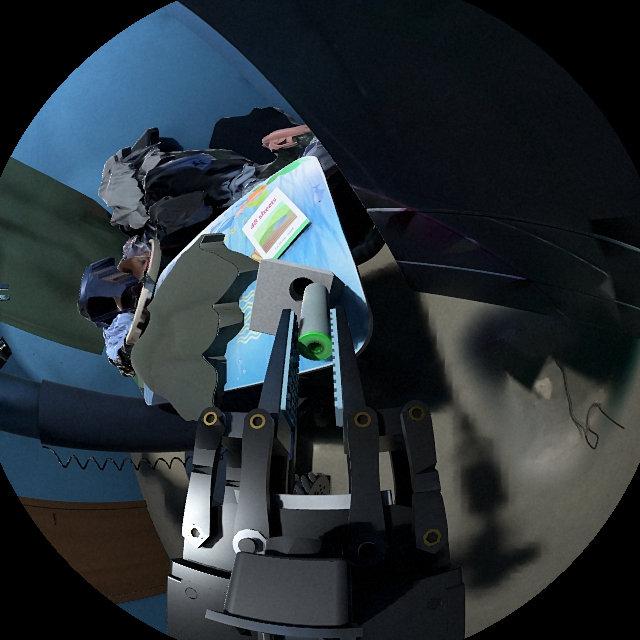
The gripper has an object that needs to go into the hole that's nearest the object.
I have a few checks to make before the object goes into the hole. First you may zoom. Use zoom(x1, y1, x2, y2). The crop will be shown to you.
zoom(260, 260, 370, 370)
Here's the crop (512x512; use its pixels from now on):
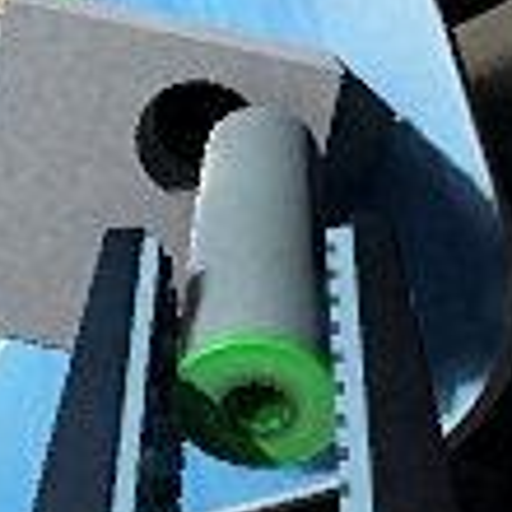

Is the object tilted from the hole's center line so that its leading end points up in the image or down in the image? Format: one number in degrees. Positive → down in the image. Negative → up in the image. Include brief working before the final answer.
Leading end at [263, 151]
50 mm back along its center line: [254, 320]
If it were straight, that would be at [261, 217]
The difference has a component of 107.4 px down in the image
At about 7.67 px/mm, that's 107.4 / 7.67 = 14.0 mm
Its back end leans asin(14.0 / 50) = 16° that way, so its leading end points up in the image
Final answer: -16
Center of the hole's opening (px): [200, 141]
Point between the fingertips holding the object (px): [255, 308]

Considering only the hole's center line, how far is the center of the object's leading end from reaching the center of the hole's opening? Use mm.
Hard to tell from nearly end-on: roughly 0 to 17 mm. A look from the side would settle it.
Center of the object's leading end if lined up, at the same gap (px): [197, 147]
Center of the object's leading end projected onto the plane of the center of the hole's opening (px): [263, 145]
